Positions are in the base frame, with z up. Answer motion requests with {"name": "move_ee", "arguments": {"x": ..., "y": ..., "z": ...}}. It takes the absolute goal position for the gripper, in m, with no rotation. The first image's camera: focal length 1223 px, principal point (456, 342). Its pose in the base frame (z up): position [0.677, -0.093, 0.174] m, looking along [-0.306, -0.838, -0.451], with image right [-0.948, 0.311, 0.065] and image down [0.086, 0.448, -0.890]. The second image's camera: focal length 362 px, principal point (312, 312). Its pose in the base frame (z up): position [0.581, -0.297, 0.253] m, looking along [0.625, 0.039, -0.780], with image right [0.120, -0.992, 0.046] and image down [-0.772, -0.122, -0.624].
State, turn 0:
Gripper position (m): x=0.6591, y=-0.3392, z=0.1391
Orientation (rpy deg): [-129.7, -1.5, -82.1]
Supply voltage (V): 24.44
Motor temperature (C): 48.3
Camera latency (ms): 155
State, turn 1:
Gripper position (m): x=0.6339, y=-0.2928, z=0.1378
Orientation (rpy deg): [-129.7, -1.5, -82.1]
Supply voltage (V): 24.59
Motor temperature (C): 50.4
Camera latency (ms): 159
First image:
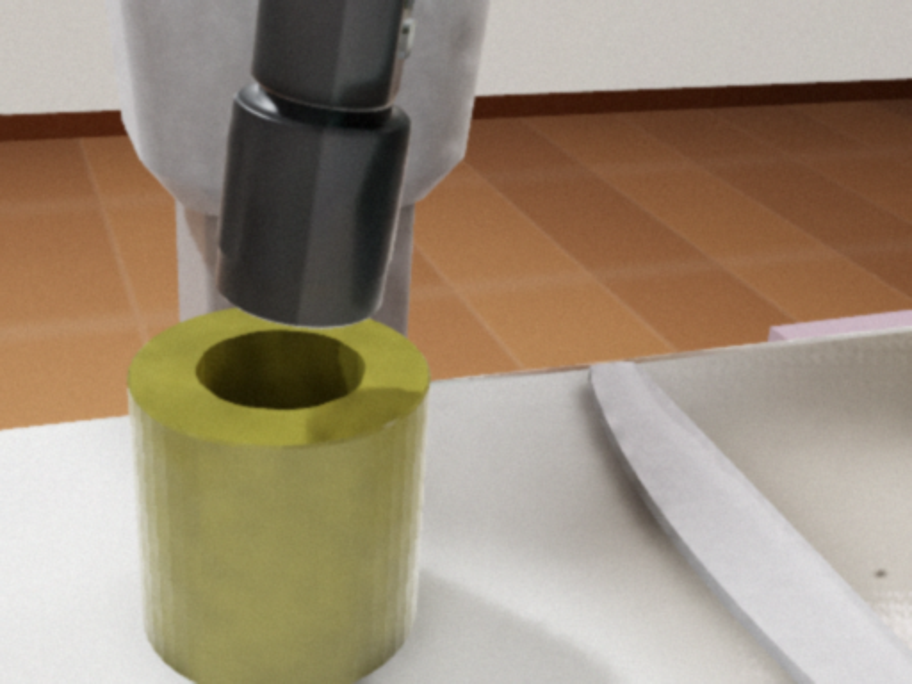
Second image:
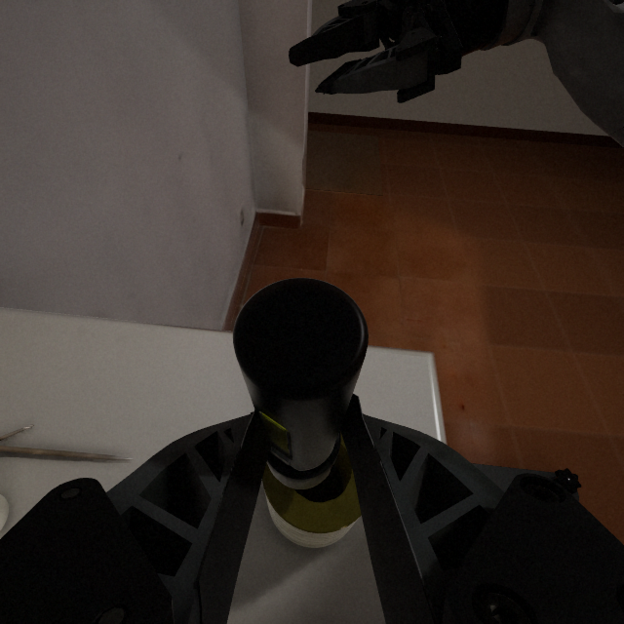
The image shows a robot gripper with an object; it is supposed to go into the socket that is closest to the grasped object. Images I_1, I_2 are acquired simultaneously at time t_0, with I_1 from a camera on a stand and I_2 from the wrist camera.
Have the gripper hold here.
{"name": "move_ee", "arguments": {"x": 0.6339, "y": -0.2928, "z": 0.1378}}
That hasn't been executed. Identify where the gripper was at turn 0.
x=0.6591, y=-0.3392, z=0.1391
